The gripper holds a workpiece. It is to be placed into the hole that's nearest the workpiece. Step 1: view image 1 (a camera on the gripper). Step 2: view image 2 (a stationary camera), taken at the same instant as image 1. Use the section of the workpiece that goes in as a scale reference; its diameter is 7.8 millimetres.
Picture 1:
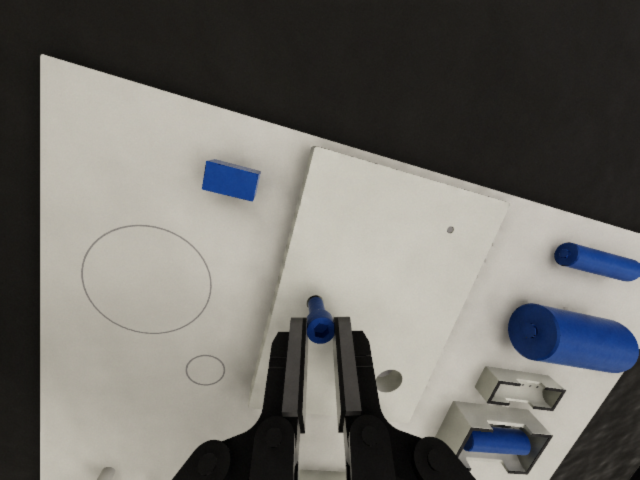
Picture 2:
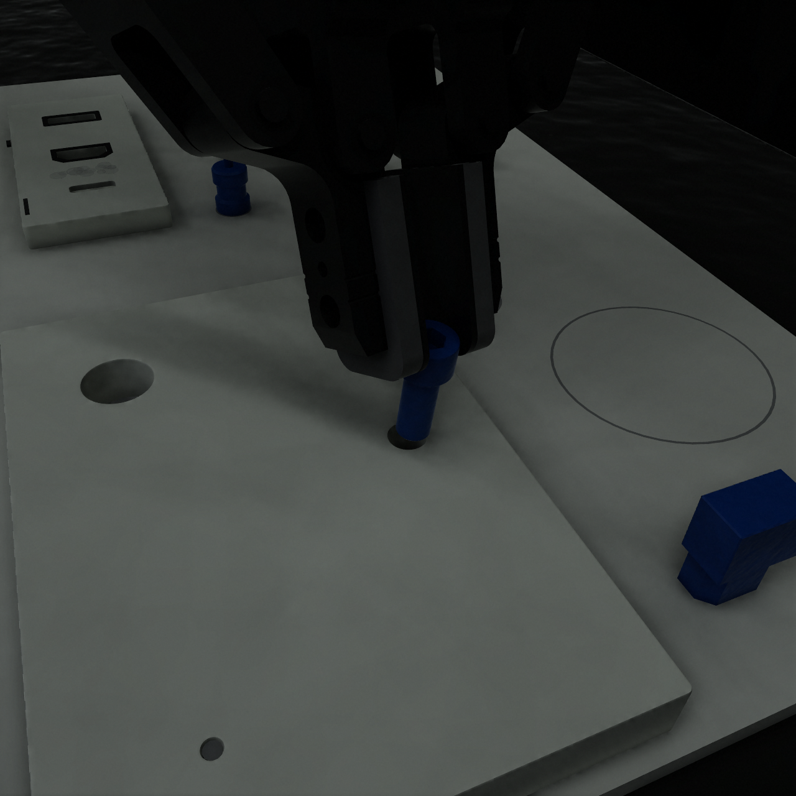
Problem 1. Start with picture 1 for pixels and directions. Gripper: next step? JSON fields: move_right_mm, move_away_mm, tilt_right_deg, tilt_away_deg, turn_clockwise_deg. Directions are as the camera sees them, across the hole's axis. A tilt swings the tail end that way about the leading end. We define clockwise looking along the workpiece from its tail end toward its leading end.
{"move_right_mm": -0.2, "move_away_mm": 1.5, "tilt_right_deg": 0, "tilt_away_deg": 6, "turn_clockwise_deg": 0}

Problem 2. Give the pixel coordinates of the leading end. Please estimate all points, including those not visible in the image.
(315, 303)

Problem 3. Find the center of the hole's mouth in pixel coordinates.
(315, 303)

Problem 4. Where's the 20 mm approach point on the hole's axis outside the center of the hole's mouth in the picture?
(320, 326)

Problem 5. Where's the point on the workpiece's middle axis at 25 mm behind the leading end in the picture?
(320, 328)

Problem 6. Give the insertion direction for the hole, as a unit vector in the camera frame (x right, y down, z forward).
[-0.13, -0.31, 0.94]

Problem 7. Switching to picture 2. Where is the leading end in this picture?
(412, 429)

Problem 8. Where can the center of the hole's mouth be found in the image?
(407, 435)

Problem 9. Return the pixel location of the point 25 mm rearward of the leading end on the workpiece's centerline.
(428, 344)

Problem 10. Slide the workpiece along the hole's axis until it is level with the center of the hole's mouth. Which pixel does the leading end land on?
(412, 438)

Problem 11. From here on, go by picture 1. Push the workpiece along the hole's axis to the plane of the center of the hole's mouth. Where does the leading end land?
(314, 300)
